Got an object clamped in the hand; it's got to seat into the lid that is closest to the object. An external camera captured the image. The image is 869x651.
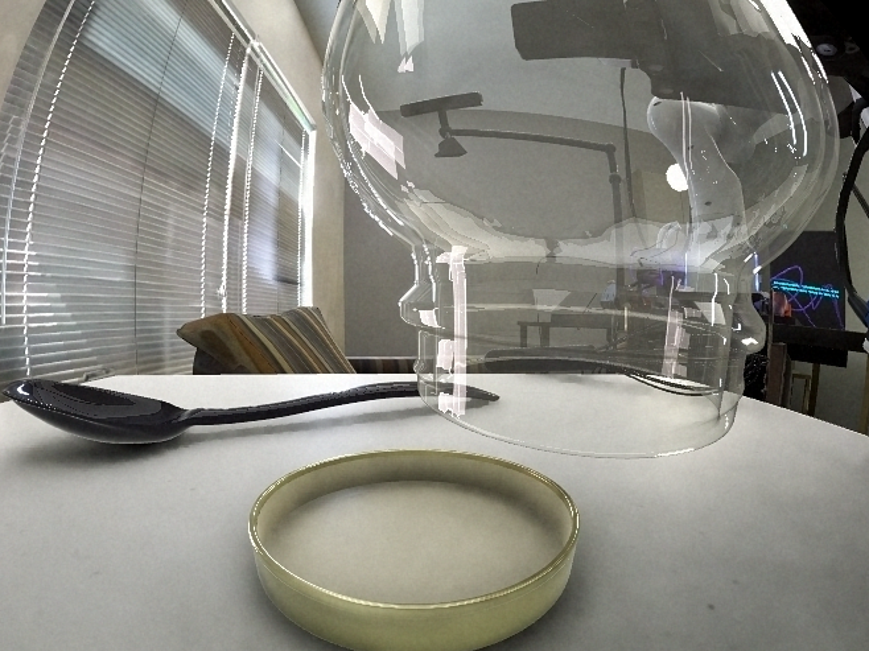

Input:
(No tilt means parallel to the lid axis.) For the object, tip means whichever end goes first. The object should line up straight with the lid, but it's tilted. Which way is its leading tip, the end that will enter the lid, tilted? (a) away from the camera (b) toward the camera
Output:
a
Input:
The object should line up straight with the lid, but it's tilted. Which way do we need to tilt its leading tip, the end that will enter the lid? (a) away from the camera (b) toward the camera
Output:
b
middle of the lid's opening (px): (414, 500)
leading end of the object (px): (577, 390)
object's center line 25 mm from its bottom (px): (584, 251)
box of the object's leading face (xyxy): [418, 357, 732, 463]
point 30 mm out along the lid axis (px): (413, 350)
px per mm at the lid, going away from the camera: 2.4
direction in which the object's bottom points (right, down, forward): [0.02, 0.96, 0.26]
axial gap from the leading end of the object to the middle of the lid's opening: 23 mm
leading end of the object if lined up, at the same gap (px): (413, 386)
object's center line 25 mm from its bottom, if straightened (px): (578, 252)
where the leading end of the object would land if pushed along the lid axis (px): (564, 506)
